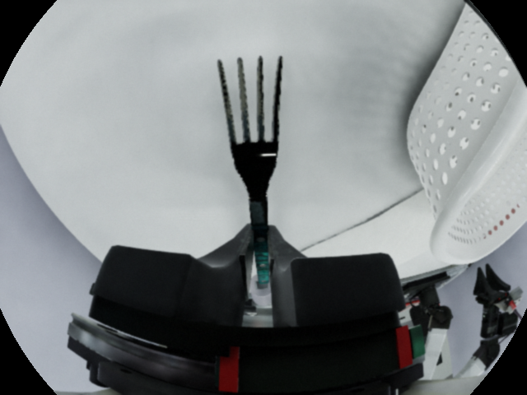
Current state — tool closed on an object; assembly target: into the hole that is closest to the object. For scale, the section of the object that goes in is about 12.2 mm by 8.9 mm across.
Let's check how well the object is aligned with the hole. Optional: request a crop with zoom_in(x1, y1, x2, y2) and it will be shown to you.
zoom_in(210, 230, 310, 330)
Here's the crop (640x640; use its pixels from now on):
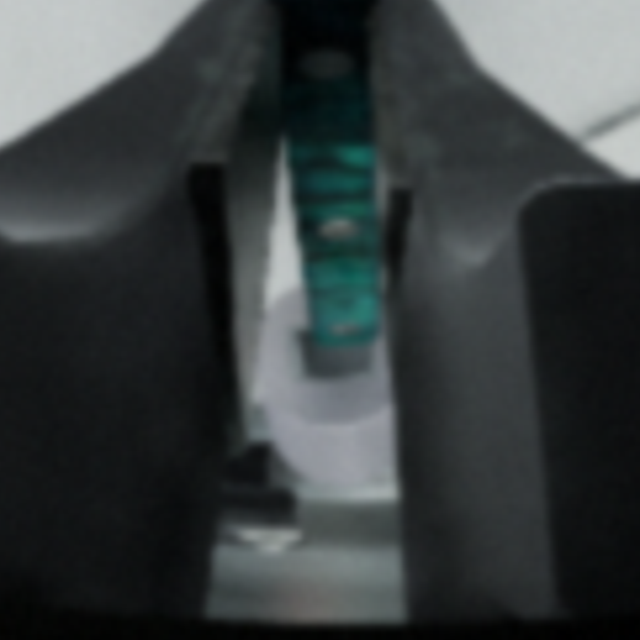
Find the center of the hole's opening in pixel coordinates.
[332, 351]
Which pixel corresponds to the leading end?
[345, 327]
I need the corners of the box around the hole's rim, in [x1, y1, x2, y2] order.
[295, 325, 369, 377]
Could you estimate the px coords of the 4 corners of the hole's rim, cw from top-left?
[295, 329], [366, 325], [369, 373], [297, 377]
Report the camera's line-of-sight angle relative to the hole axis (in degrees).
20
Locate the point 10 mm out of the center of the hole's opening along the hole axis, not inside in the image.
[329, 332]
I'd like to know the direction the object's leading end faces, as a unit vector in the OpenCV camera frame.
[0.03, 0.68, 0.73]
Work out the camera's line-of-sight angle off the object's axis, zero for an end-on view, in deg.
19
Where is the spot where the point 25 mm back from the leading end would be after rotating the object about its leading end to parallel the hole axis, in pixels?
[339, 274]
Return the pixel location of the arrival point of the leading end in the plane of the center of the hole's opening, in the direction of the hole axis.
[345, 331]
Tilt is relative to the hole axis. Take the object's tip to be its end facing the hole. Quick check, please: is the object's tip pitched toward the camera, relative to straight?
No
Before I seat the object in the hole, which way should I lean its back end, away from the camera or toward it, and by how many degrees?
Away from the camera, by 2 degrees.
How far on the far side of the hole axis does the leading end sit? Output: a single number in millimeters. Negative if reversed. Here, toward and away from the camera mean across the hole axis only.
3.7
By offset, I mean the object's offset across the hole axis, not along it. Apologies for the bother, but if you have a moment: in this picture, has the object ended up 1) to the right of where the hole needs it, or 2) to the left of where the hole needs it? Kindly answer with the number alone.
1
